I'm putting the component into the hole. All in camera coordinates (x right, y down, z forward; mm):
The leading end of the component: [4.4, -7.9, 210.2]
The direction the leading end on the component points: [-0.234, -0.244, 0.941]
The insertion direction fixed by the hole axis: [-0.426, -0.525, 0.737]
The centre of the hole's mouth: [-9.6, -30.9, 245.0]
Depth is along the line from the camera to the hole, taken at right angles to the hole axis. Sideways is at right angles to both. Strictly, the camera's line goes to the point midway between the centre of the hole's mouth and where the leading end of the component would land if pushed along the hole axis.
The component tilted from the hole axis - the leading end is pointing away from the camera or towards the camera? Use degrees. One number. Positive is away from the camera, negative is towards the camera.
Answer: 23
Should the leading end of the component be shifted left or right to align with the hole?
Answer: right
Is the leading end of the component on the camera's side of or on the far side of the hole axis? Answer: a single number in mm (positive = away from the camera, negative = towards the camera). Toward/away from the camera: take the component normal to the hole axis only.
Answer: -4.1
